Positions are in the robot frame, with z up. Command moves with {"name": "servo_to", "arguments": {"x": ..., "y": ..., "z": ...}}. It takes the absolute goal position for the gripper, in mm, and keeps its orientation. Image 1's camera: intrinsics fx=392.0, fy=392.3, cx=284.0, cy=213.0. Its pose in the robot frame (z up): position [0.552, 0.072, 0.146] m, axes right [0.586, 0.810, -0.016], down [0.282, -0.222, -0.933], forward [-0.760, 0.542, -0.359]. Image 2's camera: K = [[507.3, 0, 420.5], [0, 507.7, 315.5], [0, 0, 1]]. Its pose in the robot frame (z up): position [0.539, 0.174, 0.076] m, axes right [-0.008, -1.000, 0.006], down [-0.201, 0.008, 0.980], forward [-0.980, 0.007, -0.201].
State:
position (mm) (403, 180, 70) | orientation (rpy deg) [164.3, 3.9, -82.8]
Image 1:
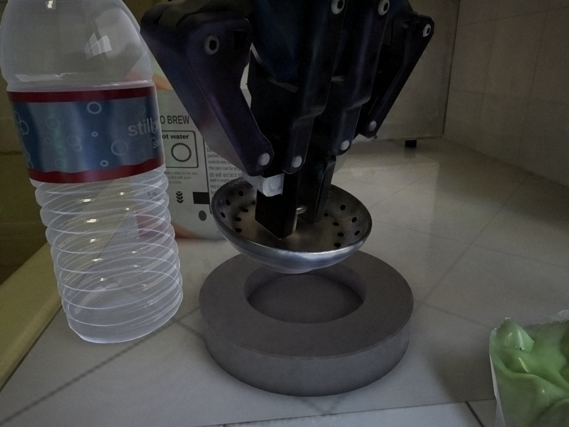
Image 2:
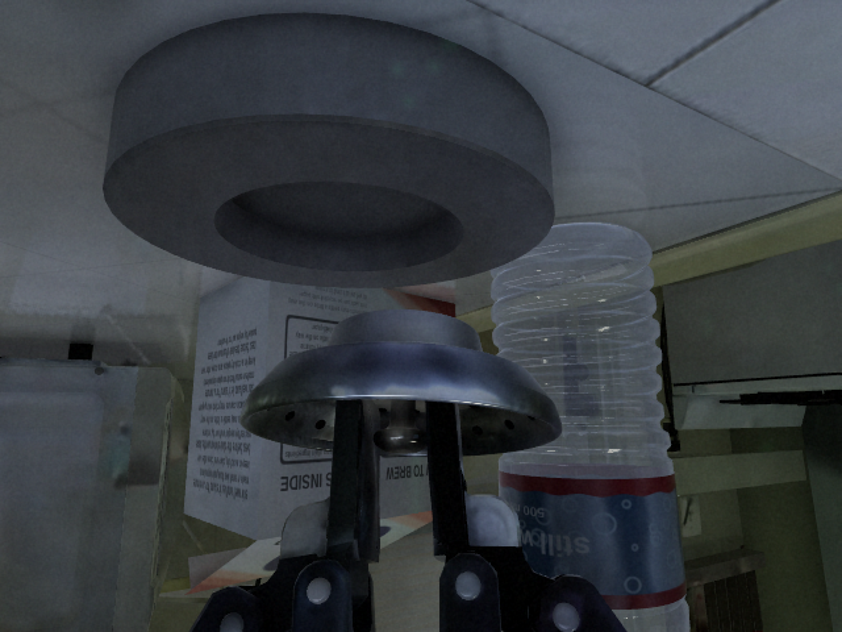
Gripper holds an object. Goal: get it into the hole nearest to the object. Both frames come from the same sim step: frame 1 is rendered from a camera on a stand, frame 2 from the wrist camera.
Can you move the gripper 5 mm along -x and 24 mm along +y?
{"name": "servo_to", "arguments": {"x": 398, "y": 204, "z": 70}}

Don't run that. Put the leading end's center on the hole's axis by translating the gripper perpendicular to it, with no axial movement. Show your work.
Now at (403, 180, 70)
Move by (-8, 19, 0)
x: 403 - 8 = 395
y: 180 + 19 = 199
z: 70 + 0 = 70
Final answer: {"name": "servo_to", "arguments": {"x": 395, "y": 199, "z": 70}}
